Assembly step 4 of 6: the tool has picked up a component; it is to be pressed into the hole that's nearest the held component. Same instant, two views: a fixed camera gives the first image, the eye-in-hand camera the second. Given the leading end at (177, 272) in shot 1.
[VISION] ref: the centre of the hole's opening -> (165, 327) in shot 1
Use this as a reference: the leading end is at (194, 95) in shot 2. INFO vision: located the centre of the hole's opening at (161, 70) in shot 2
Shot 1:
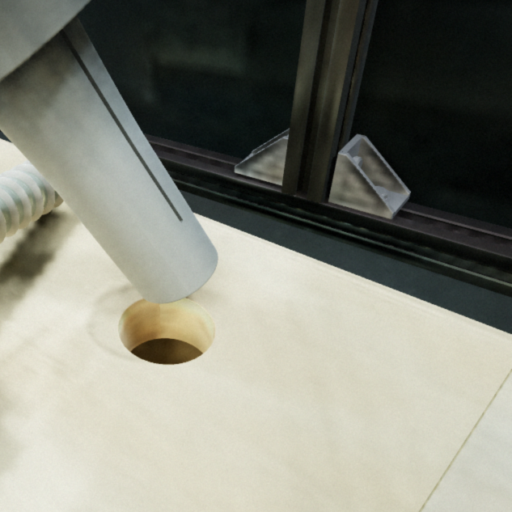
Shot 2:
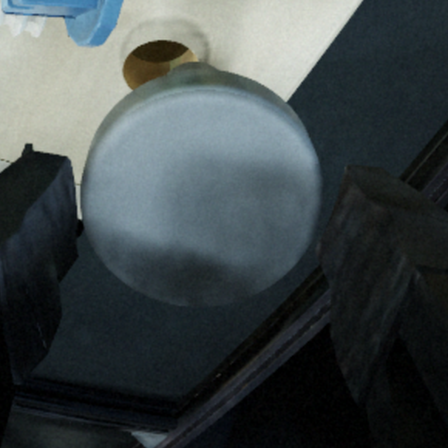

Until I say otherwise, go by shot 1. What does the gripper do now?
Swing the component's rear end 27° to the right, pivoting on its leading end. Shift the component 2.1 mm to the left and 5.9 mm toward the viewer. Then push it straight in.
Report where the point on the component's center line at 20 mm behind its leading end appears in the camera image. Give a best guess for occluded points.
(113, 183)
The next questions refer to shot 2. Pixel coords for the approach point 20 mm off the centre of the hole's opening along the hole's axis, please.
(165, 140)
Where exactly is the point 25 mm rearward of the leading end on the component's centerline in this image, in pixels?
(197, 135)
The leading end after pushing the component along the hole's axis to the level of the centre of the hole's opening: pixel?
(191, 72)
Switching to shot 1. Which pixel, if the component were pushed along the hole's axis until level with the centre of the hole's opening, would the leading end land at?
(177, 302)
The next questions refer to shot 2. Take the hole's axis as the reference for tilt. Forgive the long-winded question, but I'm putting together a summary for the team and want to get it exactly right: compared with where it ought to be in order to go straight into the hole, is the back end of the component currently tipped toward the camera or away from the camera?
Toward
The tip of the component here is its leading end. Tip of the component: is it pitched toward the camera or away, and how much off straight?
Away, 27°
